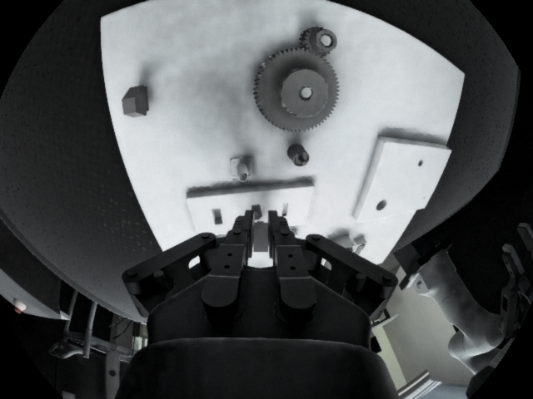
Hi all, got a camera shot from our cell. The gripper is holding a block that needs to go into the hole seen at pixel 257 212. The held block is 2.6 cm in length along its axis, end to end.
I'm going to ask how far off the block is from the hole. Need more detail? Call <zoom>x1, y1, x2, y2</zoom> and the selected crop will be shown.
<zoom>200, 180, 300, 280</zoom>
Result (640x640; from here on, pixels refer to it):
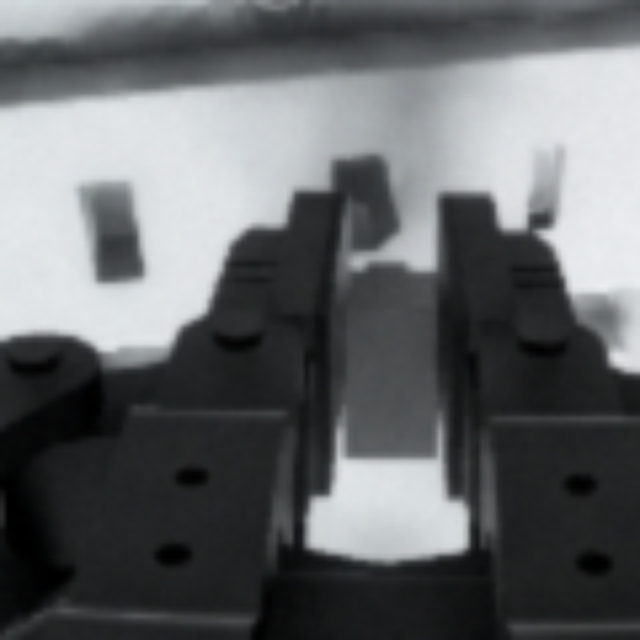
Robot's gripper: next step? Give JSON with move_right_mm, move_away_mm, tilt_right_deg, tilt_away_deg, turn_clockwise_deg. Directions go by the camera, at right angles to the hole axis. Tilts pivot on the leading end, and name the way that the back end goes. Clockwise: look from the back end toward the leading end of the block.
{"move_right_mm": 0.3, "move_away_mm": -12.5, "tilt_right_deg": 5, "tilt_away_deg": 28, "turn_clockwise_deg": 0}
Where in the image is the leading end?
x=392, y=316
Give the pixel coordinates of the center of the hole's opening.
x=368, y=205
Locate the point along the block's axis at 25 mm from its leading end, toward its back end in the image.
x=390, y=383
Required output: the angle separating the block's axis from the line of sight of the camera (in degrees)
20°
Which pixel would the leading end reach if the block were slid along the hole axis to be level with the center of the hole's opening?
x=380, y=264
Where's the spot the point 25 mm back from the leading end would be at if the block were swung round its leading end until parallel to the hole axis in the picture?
x=426, y=451
